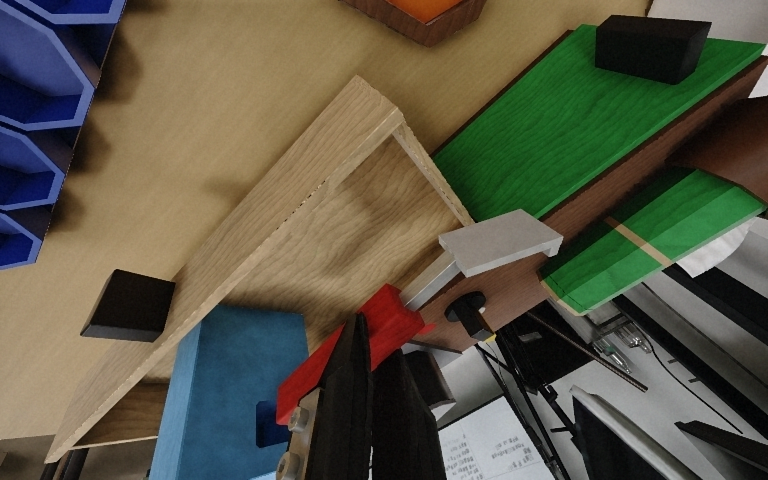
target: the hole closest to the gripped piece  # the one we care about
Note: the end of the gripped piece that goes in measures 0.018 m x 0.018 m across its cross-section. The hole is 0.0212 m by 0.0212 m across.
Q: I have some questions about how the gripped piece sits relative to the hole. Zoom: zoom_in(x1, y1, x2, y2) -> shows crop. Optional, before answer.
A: zoom_in(220, 360, 340, 480)
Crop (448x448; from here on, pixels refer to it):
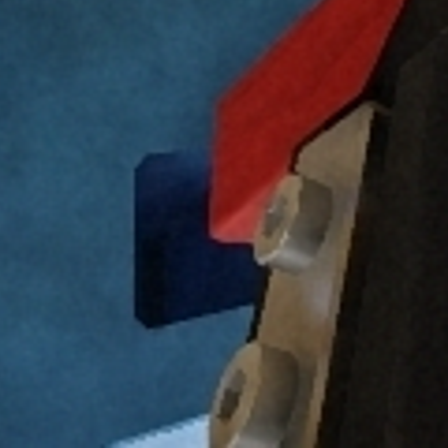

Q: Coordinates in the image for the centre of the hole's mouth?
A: [208, 226]

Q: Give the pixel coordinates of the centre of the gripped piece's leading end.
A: [269, 172]

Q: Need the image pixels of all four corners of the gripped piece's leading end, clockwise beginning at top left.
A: [211, 95], [325, 111], [329, 252], [201, 246]

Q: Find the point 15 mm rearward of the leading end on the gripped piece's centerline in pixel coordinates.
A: [336, 112]

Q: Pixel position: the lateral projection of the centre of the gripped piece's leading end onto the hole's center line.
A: [292, 152]

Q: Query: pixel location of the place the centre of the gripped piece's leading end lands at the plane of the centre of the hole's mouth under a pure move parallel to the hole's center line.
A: [185, 247]

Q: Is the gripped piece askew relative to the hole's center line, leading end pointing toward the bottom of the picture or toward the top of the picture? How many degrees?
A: Down, 0.4 deg

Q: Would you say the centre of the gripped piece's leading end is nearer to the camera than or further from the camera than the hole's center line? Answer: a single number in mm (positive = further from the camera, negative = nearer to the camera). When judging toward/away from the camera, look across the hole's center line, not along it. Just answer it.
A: -4.1

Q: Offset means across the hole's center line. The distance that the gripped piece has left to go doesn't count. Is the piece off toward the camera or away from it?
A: toward

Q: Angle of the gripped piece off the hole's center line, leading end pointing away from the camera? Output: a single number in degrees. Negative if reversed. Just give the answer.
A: -5.8

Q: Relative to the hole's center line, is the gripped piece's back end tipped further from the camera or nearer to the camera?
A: Further

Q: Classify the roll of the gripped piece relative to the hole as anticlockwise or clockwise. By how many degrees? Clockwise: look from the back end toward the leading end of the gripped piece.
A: Clockwise, 9.5 deg

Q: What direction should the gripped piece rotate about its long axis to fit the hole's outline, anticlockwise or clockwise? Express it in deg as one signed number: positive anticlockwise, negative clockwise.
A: +9.5
